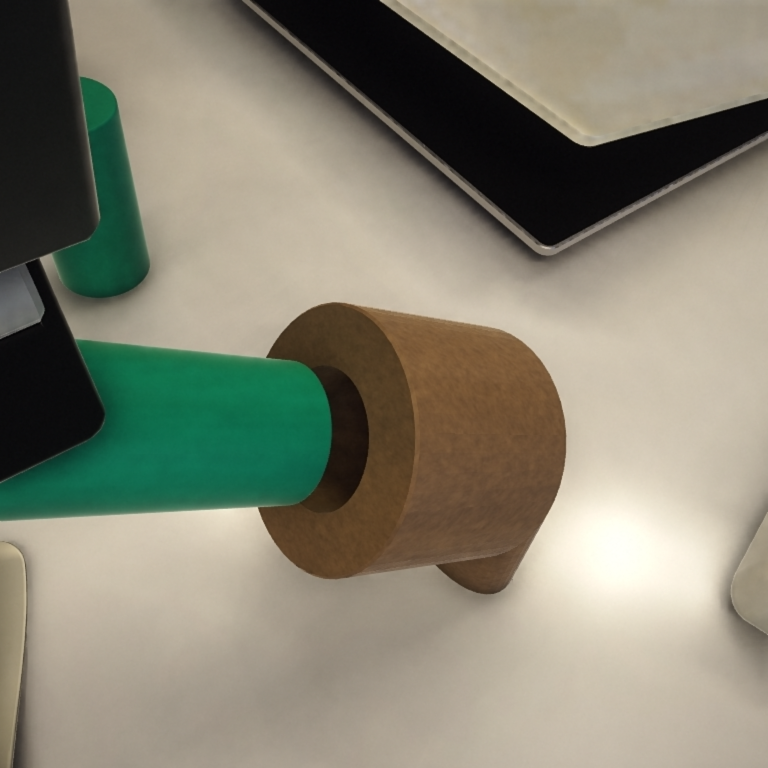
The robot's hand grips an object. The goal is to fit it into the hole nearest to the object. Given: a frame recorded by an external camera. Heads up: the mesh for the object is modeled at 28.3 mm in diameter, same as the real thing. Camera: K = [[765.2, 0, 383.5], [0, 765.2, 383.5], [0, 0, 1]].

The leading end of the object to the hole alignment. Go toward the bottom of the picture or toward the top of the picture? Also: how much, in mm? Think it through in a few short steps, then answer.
Leading end at [288, 432], hole at [320, 438]
Gap along the axis ≈ 5.6 mm
Pushed straight in, it lands at [311, 433]
Its miss has a component of 5.7 px toward the top of the picture
Scale that way ≈ 5.02 px/mm
Offset = 5.7 / 5.02 = 1.1 mm
=> 1.1 mm down
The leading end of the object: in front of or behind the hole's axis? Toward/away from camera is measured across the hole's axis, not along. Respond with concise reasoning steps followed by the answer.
Leading end at [288, 432], hole at [320, 438]
Gap along the axis ≈ 5.6 mm
Pushed straight in, it lands at [311, 433]
Its miss has a component of 9.4 px away from the viewer
Scale that way ≈ 3.04 px/mm
Offset = 9.4 / 3.04 = 3.1 mm
=> Behind
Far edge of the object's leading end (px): [248, 432]
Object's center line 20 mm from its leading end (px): [196, 430]
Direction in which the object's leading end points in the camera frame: [0.74, 0.06, 0.67]
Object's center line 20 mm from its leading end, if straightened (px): [195, 431]
